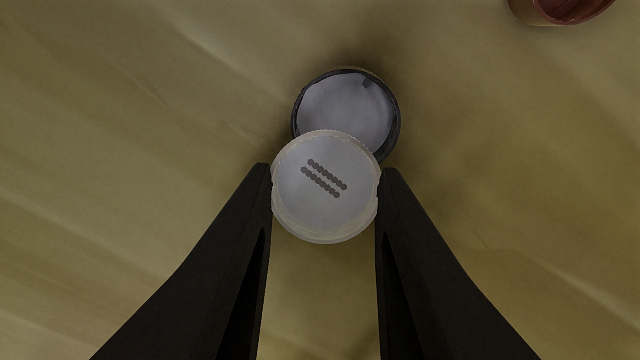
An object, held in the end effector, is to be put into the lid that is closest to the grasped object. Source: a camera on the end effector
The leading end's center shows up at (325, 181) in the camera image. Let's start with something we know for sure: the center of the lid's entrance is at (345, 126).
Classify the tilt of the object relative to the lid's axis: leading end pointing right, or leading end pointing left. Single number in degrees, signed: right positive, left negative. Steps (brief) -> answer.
Leading end at (325, 181)
10 mm back along its center line: (324, 188)
If it were straight, that would be at (323, 197)
The difference has a component of 1.2 px right
At about 3.8 px/mm, that's 1.2 / 3.8 = 0.3 mm
Its back end leans asin(0.3 / 10) = 2° that way, so its leading end points left
Answer: -2

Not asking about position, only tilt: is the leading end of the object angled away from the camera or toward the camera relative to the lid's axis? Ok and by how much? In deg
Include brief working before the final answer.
If it were straight, the object would be seen about 26° from end-on
It's seen about 12° from end-on
Its back end leans 26 - 12 = 14° toward the camera, so its leading end points away from the camera
Answer: away, 14°

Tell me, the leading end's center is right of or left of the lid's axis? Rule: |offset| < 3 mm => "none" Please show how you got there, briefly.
Leading end at (325, 181), lid at (345, 126)
Gap along the axis ≈ 36.7 mm
Pushed straight in, it lands at (327, 140)
Its miss has a component of 17.5 px left
Scale that way ≈ 2.53 px/mm
Offset = 17.5 / 2.53 = 6.9 mm
Answer: left

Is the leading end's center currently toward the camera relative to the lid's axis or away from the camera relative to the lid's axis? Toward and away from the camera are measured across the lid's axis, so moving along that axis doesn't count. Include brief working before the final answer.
Leading end at (325, 181), lid at (345, 126)
Gap along the axis ≈ 36.7 mm
Pushed straight in, it lands at (327, 140)
Its miss has a component of 13.0 px away from the camera
Scale that way ≈ 2.43 px/mm
Offset = 13.0 / 2.43 = 5.3 mm
Answer: away

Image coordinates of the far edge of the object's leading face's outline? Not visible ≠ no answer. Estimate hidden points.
(326, 229)

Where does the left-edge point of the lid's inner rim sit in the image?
(292, 128)

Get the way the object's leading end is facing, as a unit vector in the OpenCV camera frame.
[0.02, -0.20, 0.98]

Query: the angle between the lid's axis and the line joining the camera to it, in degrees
16°

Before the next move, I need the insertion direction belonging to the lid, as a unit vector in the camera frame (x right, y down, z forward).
[0.04, -0.44, 0.90]

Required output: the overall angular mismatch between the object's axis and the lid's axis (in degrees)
15°
